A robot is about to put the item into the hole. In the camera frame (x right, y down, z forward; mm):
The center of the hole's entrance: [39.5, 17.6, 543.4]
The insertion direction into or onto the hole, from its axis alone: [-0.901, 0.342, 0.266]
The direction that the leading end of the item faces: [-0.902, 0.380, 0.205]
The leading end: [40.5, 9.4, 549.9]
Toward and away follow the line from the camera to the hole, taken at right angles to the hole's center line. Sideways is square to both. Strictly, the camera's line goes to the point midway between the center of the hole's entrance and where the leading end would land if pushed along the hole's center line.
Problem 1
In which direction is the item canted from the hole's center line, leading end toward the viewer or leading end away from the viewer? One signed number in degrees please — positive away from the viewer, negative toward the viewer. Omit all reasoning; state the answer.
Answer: -3
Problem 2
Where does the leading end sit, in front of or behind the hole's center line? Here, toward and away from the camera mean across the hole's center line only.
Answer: behind
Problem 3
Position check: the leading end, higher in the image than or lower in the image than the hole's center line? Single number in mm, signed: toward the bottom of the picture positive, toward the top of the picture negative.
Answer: -7.7
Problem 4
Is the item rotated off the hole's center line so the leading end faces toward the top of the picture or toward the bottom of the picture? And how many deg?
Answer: down, 2 deg
